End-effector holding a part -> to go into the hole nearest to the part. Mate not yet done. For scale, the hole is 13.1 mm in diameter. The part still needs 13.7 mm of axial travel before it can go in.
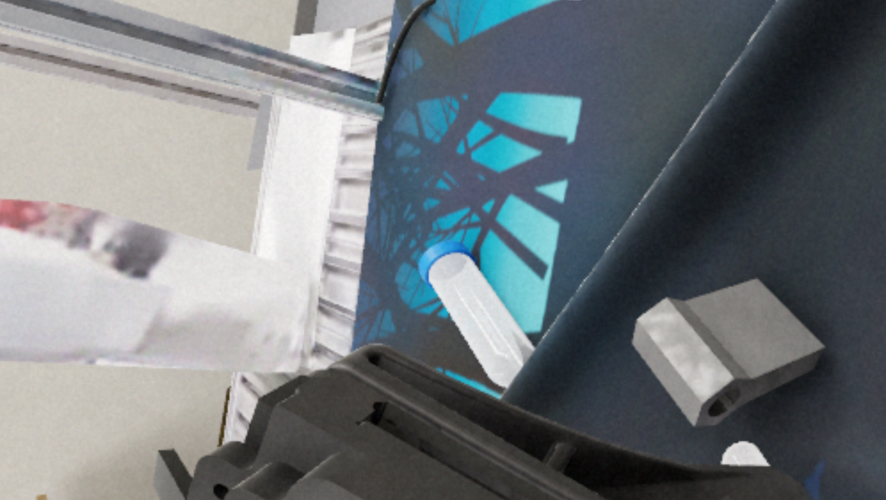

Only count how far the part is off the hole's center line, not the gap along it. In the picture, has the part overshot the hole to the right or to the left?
It has overshot to the left.
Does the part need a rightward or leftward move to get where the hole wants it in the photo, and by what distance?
Rightward, 6.8 mm
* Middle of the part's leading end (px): (733, 449)
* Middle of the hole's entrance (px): (724, 402)
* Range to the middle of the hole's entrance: 19.8 cm
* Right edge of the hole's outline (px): (740, 390)
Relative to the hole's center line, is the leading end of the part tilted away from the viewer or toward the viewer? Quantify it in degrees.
Away, 15.1°
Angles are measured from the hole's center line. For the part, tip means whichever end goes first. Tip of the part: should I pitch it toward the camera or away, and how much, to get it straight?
Toward, 15.1°
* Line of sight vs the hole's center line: 68.2°
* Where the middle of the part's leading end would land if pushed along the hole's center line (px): (708, 415)
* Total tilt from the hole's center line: 15.5°
